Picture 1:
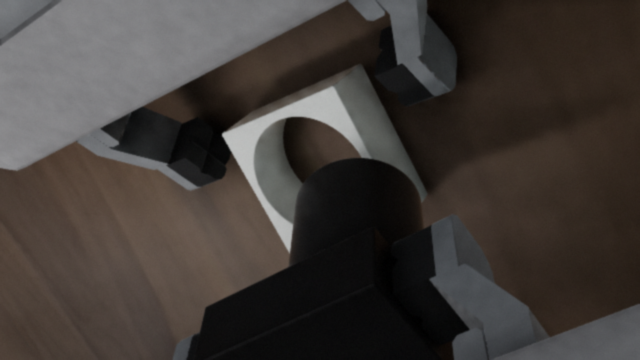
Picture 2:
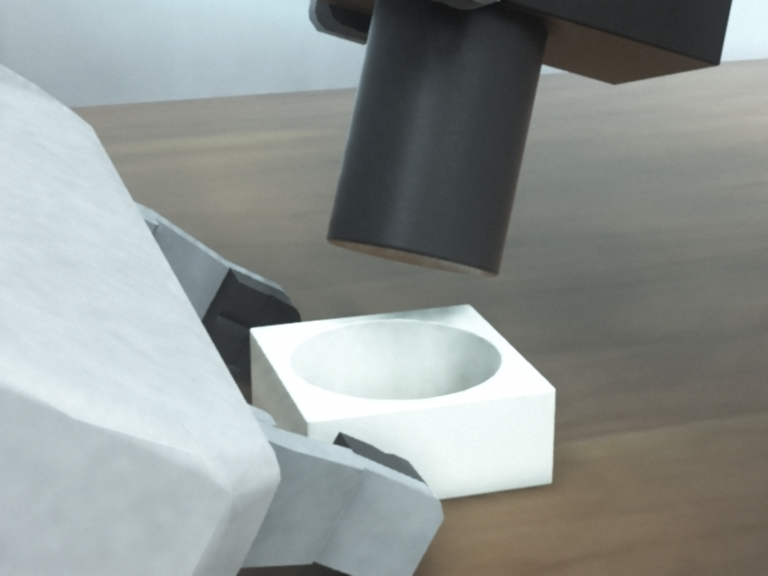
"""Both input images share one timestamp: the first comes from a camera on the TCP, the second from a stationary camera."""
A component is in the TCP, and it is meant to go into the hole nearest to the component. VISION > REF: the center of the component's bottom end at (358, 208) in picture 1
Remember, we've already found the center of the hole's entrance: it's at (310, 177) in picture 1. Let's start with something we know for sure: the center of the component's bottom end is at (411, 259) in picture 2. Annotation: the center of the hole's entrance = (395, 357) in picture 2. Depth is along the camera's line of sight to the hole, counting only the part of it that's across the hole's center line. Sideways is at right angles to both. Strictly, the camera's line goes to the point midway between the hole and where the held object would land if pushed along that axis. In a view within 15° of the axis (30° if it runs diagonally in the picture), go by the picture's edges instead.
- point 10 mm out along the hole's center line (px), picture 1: (294, 192)
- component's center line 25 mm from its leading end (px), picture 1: (357, 268)
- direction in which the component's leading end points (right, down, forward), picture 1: [0.04, -0.59, 0.80]
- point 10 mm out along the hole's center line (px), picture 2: (395, 308)
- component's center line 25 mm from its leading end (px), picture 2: (436, 139)
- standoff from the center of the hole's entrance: 12.6 mm
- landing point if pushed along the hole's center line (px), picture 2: (411, 317)
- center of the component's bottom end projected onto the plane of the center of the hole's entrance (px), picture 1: (375, 188)
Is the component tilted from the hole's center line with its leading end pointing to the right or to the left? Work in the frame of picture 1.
left
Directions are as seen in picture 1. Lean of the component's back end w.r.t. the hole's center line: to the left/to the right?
right
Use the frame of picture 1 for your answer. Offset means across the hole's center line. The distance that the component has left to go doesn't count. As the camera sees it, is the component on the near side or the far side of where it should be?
the near side
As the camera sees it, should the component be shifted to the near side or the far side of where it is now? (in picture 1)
the far side
